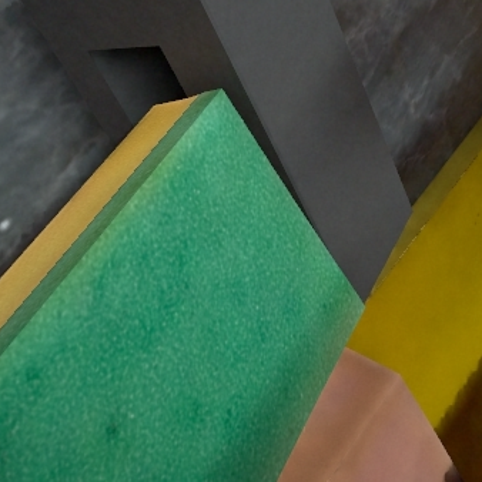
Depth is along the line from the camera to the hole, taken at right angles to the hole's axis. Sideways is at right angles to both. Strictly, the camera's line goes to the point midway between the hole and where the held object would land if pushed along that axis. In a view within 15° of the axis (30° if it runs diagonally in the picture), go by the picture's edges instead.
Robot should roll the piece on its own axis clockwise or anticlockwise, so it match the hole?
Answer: clockwise

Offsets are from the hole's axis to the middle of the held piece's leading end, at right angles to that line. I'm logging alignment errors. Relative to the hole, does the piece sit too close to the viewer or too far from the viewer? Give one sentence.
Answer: It sits too close to the viewer.

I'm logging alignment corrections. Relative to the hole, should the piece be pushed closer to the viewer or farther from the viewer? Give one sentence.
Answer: It should be pushed farther from the viewer.

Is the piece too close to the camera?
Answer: Yes.

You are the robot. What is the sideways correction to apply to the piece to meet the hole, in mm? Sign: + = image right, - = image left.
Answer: -21.5 mm

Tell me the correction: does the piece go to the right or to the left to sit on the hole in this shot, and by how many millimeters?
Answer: To the left, 21.5 millimeters

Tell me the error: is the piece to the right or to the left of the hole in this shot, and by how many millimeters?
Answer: To the right, 21.5 millimeters

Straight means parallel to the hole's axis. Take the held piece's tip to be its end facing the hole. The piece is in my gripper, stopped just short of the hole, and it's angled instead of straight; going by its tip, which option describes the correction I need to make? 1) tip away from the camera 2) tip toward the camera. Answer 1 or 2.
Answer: 2

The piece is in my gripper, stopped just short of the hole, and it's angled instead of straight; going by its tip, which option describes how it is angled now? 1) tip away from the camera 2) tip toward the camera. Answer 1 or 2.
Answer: 1
